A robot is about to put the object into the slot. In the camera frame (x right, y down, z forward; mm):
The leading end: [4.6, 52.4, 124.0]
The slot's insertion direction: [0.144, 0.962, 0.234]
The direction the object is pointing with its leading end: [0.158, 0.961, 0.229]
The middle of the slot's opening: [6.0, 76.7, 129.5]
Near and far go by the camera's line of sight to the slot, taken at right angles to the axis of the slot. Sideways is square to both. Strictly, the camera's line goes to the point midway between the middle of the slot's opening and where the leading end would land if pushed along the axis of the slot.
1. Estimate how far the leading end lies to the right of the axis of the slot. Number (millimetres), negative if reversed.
2.2
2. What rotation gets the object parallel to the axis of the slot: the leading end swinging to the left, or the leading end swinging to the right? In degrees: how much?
left, 1°
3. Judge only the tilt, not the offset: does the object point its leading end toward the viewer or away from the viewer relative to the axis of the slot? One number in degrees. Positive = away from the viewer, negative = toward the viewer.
0
